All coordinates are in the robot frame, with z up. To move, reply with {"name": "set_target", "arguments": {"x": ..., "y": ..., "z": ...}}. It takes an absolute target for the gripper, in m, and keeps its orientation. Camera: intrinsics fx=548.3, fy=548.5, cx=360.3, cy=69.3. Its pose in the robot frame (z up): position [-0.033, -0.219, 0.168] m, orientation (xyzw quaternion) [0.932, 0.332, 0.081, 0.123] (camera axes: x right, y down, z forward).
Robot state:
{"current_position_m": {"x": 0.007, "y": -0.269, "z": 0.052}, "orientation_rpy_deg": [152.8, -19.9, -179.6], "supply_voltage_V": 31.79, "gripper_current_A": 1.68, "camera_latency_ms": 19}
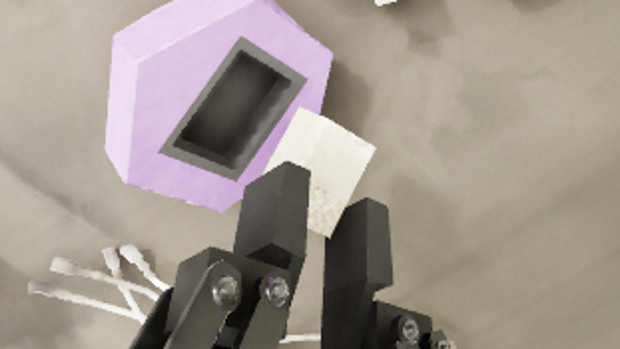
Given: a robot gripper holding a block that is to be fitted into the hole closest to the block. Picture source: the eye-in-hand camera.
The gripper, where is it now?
{"x": 0.007, "y": -0.269, "z": 0.052}
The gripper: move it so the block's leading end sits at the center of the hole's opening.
{"name": "set_target", "arguments": {"x": -0.012, "y": -0.271, "z": 0.045}}
